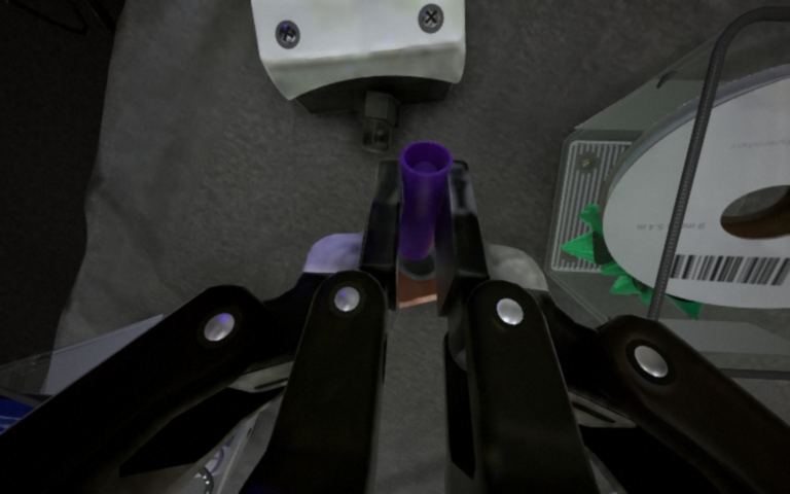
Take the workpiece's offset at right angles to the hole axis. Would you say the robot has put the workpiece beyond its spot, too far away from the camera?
Yes

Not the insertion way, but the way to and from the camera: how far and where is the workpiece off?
2.0 mm too far from the camera

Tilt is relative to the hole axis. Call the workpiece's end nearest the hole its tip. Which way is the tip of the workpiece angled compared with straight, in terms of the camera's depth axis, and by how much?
Toward the camera, 11°

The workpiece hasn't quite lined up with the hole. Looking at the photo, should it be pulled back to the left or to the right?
It should be pulled back to the right.

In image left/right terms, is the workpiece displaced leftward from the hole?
Yes

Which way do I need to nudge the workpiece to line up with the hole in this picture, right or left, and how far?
Right, 3.3 mm
